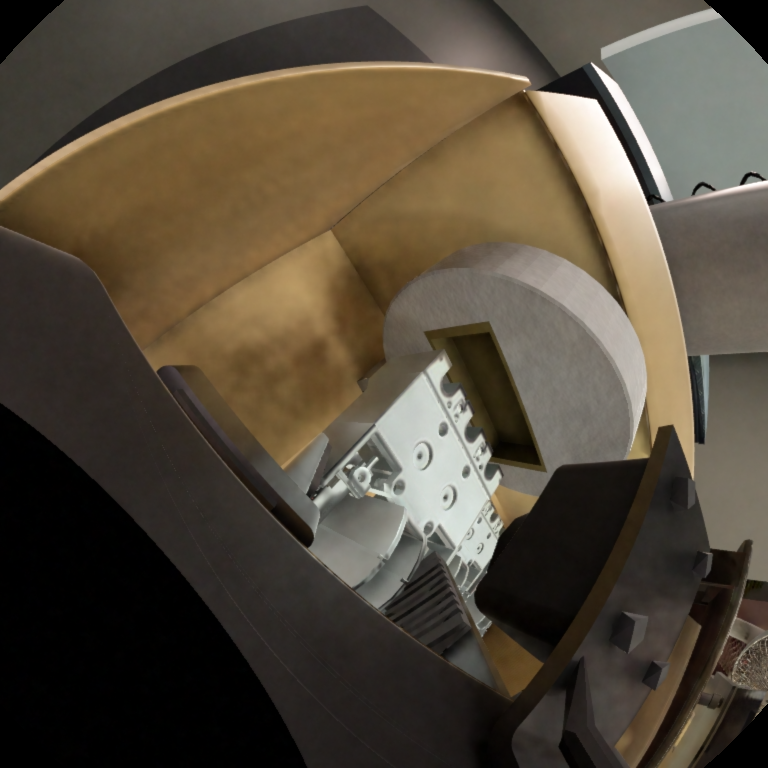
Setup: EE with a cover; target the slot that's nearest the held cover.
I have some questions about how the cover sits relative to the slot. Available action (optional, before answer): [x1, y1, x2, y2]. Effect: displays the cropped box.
[300, 290, 710, 700]
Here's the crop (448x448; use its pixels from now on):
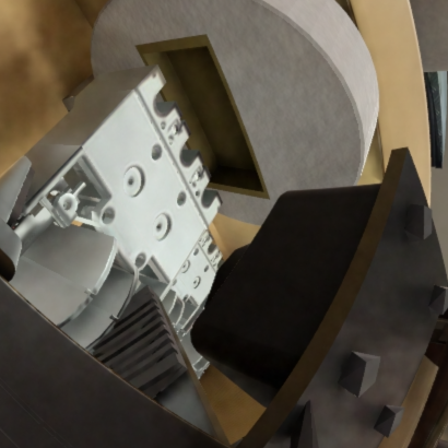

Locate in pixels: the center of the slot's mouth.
[208, 126]

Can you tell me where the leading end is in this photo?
[164, 141]

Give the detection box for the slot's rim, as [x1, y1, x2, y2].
[142, 45, 264, 192]

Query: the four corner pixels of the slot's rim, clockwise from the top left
[142, 54], [207, 45], [264, 192], [206, 181]

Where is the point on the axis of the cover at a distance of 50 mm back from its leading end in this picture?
[97, 226]

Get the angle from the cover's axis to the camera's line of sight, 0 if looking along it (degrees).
54.2 degrees

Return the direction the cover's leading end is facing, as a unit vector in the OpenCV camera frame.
[0.60, -0.59, 0.54]

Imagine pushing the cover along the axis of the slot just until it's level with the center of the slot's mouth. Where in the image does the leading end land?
[181, 122]

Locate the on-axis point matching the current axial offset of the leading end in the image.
[192, 146]

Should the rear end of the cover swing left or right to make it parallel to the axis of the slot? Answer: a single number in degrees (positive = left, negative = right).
+3.4

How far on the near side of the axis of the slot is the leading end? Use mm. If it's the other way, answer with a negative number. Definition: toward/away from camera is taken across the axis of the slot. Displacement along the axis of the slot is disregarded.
-10.8

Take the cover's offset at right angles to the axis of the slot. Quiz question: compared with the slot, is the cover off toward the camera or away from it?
Away from it

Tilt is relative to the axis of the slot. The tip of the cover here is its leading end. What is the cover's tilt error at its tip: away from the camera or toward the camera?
The tip is off by 5.2° away from the camera.

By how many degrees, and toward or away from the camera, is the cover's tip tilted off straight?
5.2 degrees, away from the camera.
